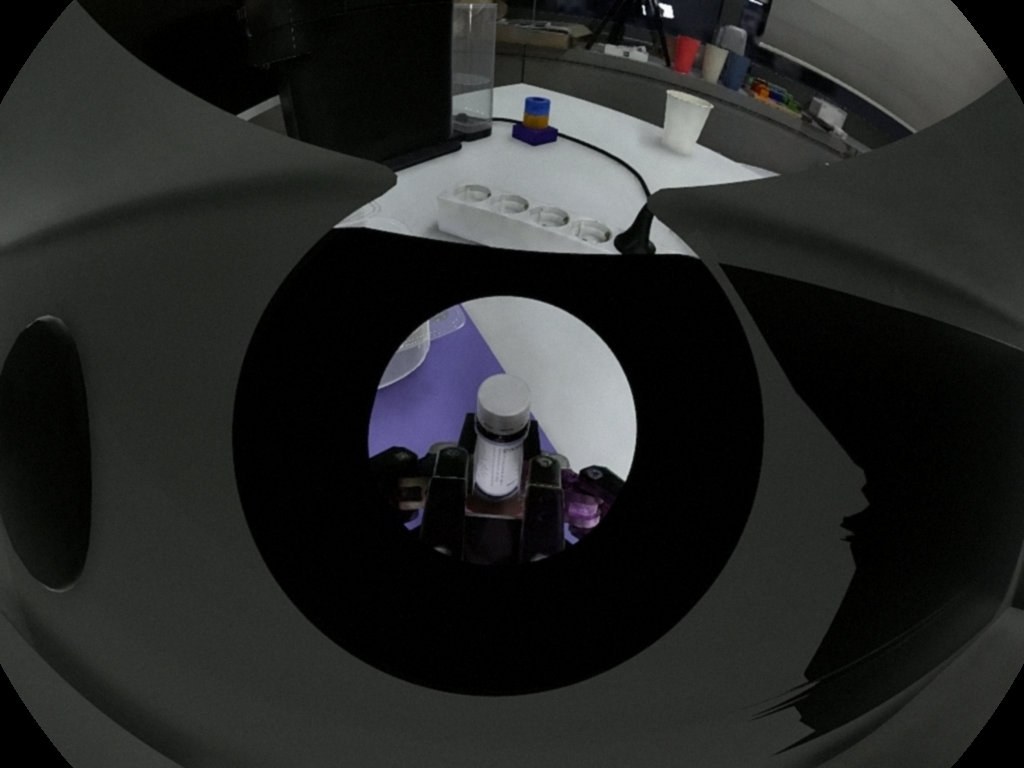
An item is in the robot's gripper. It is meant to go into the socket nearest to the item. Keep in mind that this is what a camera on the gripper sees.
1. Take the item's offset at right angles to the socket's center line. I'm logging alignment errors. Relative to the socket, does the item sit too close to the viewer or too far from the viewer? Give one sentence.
It sits too close to the viewer.

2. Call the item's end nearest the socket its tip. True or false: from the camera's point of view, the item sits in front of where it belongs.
True

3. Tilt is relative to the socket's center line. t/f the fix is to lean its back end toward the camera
true

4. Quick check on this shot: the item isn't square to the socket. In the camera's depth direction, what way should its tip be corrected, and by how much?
Away from the camera, 4°
